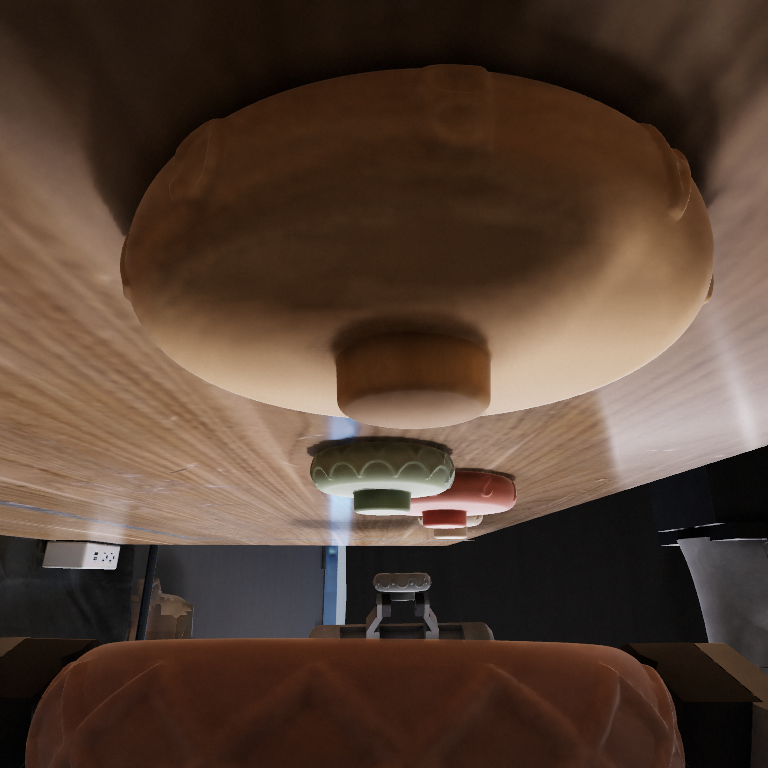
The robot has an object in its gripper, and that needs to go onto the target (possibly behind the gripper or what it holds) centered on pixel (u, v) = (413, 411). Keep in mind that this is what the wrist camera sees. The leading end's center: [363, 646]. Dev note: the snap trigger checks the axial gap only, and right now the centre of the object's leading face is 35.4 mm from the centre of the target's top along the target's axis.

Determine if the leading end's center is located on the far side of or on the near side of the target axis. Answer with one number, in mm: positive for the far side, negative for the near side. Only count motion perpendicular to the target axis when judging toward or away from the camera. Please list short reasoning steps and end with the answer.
Leading end at [363, 646], target at [413, 411]
Gap along the axis ≈ 35.4 mm
Pushed straight on, it lands at [366, 404]
Its miss has a component of 7.4 px to the near side
Scale that way ≈ 1.72 px/mm
Offset = 7.4 / 1.72 = 4.3 mm
=> -4.3
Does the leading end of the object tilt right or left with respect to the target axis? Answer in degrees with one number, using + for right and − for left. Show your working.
Leading end at [363, 646]
10 mm back along its center line: [361, 730]
If it were straight, that would be at [362, 728]
The difference has a component of 0.0 px left
At about 7.51 px/mm, that's 0.0 / 7.51 = 0.0 mm
Its rear end leans asin(0.0 / 10) = 0° that way
=> 0
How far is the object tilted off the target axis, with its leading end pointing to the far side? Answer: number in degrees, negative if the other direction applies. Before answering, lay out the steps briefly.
If it were straight, the object would be seen about 97° from end-on
It's seen about 89° from end-on
Its rear end leans 97 - 89 = 8° to the near side, so its leading end points to the far side
=> +8
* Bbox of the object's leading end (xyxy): [86, 636, 633, 651]
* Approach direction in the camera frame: [0.00, -0.95, 0.33]
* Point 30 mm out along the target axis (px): [416, 603]
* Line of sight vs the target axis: 74 degrees
